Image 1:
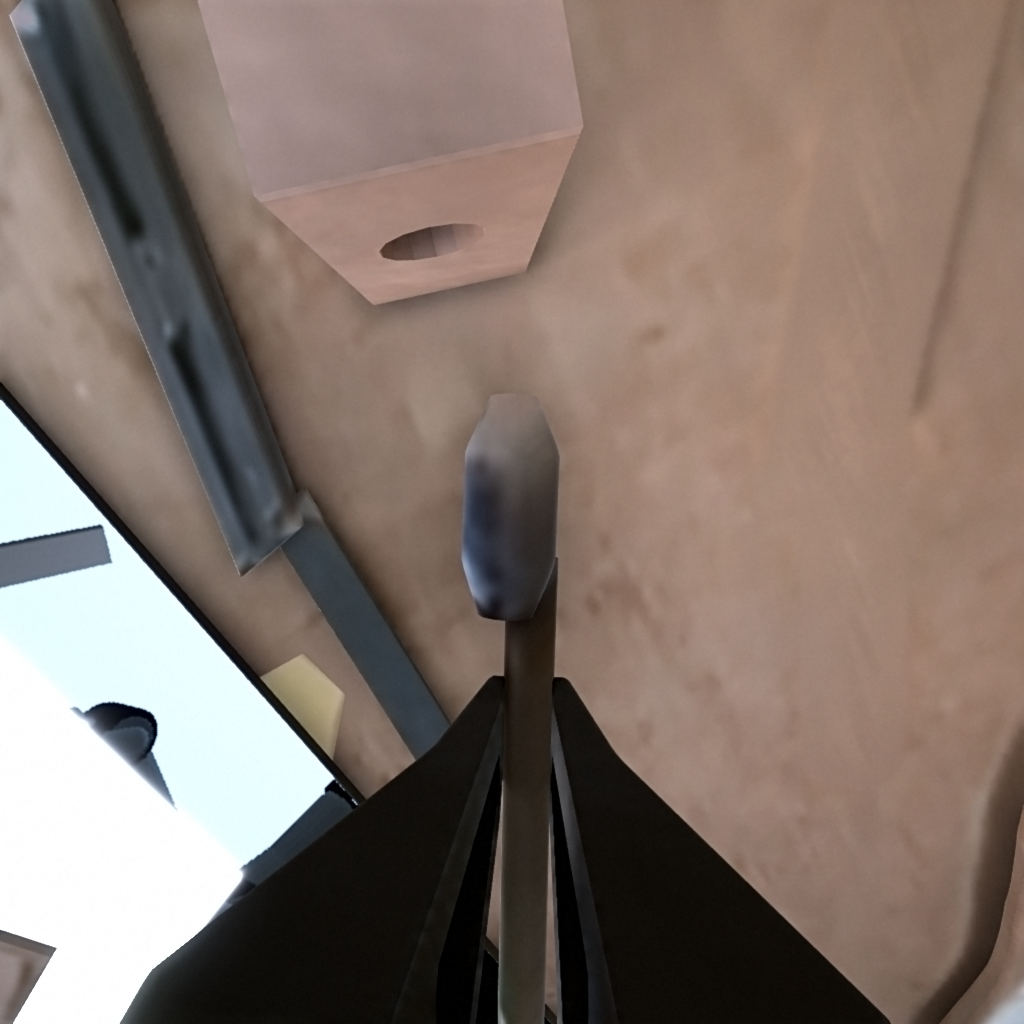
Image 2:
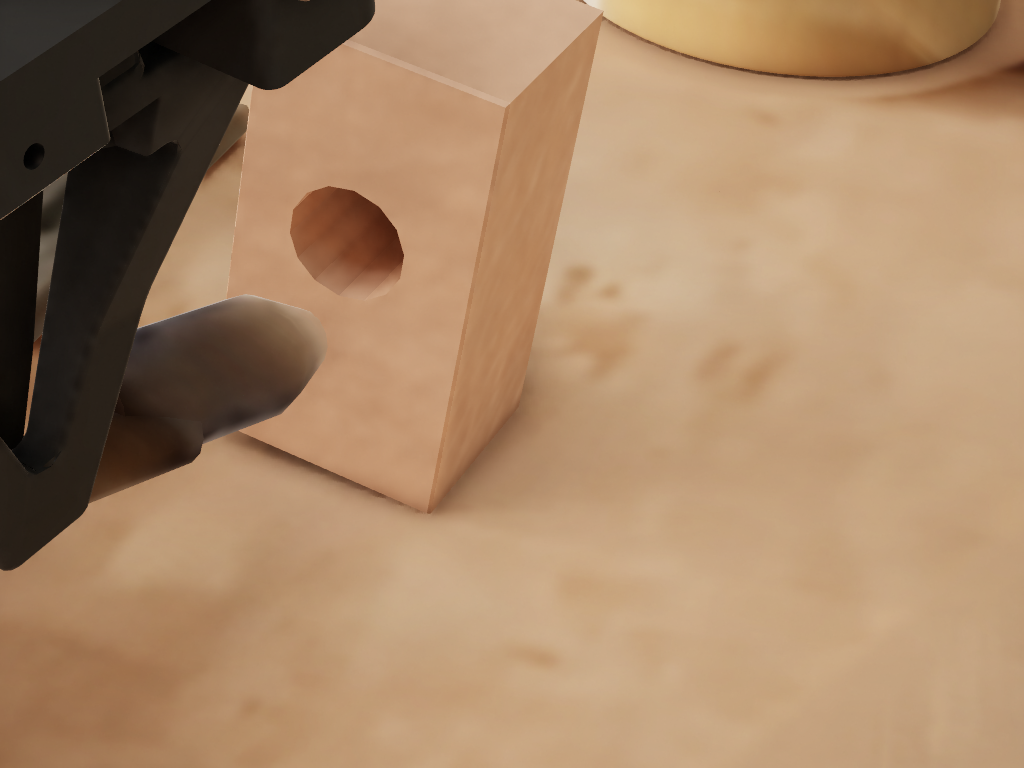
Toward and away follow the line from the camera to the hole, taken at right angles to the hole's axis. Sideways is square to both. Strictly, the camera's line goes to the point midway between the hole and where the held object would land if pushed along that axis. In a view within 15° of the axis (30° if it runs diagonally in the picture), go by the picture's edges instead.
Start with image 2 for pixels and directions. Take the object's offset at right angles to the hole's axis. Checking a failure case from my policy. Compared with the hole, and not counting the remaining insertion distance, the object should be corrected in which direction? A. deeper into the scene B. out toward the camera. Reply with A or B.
A
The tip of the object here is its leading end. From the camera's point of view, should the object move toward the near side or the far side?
Toward the far side.
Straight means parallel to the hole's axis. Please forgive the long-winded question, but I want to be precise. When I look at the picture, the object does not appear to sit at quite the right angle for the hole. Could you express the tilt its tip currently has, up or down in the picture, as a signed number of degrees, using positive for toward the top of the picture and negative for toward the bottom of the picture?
-17°
